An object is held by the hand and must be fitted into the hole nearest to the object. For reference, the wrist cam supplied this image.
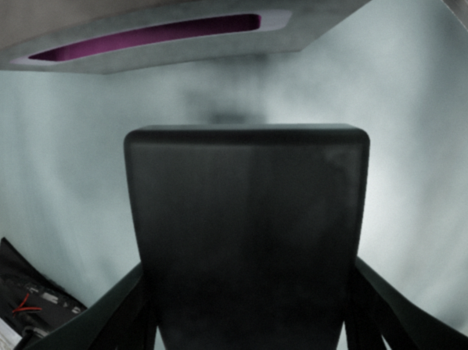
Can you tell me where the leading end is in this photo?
(245, 126)
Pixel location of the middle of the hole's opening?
(135, 38)
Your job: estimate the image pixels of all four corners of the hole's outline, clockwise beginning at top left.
(22, 58), (261, 12), (259, 30), (61, 62)
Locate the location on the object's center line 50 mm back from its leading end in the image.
(248, 274)
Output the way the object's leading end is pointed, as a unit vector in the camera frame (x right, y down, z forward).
[-0.01, -0.99, -0.13]
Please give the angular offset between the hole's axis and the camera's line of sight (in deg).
78°
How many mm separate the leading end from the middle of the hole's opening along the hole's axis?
27.8 mm
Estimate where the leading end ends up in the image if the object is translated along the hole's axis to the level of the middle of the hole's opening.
(237, 27)
